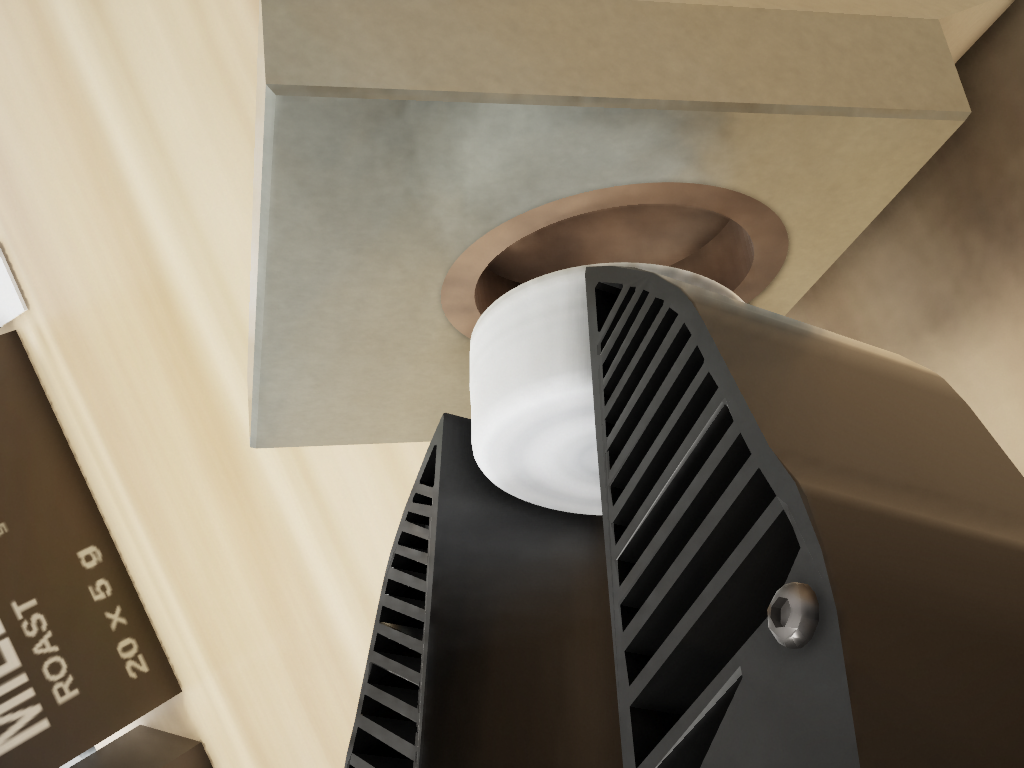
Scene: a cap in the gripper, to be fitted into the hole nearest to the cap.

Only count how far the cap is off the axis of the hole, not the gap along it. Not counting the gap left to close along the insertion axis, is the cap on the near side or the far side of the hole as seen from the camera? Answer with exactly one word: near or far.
near
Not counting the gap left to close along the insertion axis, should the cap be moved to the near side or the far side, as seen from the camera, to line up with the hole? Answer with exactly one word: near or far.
far
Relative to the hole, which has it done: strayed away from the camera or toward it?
toward
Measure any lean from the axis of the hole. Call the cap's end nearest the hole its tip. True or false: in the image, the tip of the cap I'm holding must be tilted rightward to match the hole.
False
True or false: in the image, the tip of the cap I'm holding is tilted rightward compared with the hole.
True
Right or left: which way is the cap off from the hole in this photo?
It's off to the left.
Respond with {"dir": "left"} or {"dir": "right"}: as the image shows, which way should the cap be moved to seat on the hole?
{"dir": "right"}
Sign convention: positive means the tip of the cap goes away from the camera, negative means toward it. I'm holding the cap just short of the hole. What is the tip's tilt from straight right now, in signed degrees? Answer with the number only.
9
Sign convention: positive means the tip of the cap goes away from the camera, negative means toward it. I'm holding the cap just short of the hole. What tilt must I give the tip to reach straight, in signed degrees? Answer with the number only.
-9
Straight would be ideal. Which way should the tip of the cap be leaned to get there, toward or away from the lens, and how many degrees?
Toward the lens, 9°
